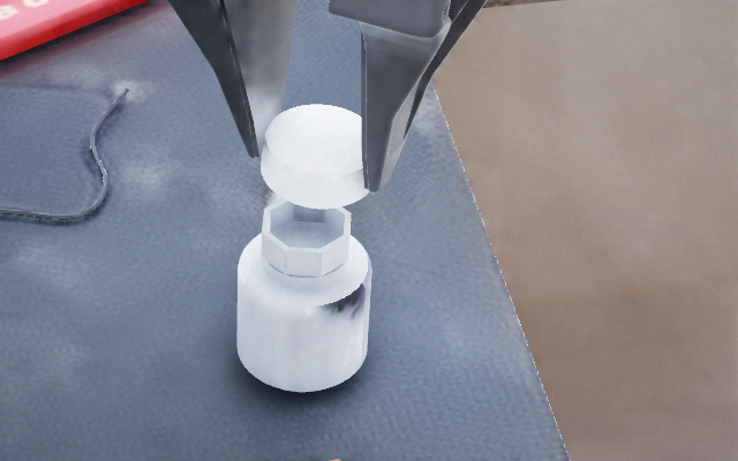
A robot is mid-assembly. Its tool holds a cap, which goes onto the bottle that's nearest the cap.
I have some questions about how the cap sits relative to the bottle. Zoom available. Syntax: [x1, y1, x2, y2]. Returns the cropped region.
[240, 120, 430, 310]
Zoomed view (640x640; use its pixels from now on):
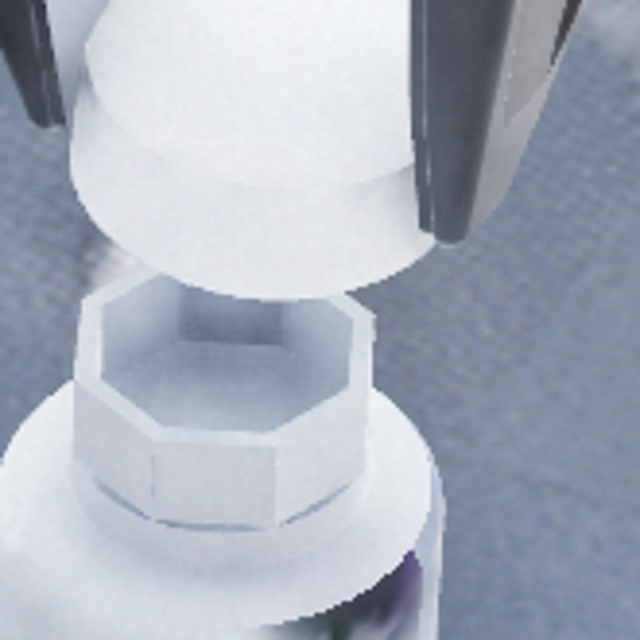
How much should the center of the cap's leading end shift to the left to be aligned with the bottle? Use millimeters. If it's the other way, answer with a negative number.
2
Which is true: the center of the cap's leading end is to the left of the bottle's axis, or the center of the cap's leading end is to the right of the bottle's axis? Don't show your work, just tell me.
right
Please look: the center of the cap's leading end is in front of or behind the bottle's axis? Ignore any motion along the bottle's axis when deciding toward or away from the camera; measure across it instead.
behind
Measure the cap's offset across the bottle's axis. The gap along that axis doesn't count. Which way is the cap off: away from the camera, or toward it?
away
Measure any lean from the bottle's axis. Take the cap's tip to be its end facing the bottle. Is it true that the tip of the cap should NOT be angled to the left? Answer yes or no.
yes
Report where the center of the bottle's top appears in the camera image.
(223, 346)
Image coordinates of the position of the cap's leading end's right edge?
(457, 202)
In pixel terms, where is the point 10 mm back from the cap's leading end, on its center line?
(276, 74)
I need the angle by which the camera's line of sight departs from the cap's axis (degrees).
51 degrees
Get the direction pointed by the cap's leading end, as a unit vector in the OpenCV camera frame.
[-0.10, 0.75, 0.65]
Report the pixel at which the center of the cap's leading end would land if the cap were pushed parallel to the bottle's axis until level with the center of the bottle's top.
(260, 303)
